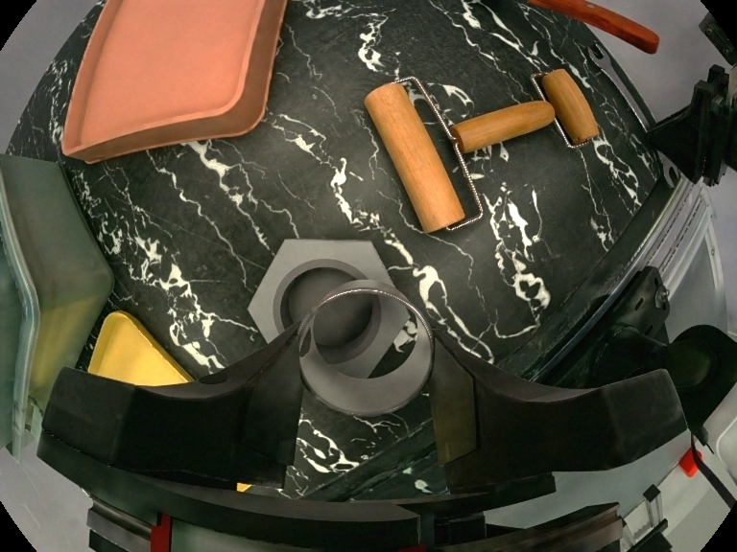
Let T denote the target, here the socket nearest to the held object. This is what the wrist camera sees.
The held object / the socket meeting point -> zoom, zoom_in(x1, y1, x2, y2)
zoom_in(240, 150, 500, 410)
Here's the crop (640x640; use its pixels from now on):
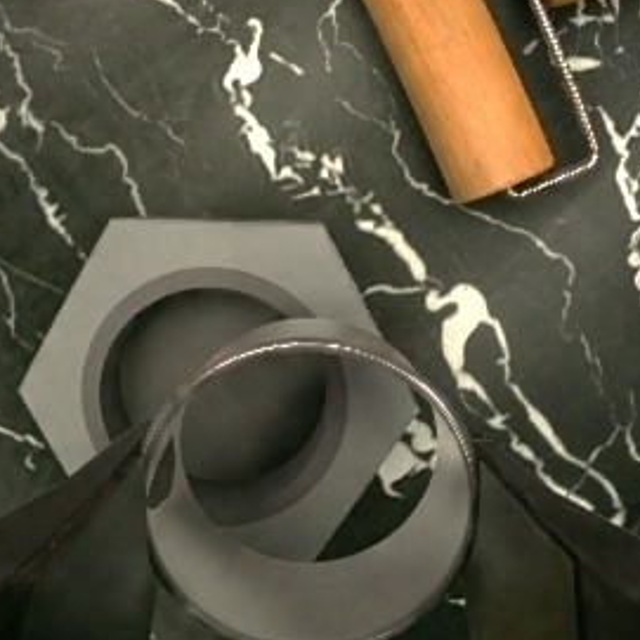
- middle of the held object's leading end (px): (308, 448)
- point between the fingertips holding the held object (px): (307, 422)
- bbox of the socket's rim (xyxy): [99, 287, 327, 509]
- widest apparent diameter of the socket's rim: 231 px
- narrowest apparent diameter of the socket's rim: 218 px
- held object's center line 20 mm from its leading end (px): (308, 481)
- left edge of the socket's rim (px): (101, 371)
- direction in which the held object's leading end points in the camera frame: [-0.01, -0.14, 0.99]
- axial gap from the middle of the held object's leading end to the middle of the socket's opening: 28.0 mm
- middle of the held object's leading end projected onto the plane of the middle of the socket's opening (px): (309, 411)
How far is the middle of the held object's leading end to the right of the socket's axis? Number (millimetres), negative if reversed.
24.7
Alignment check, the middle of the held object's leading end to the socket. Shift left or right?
left
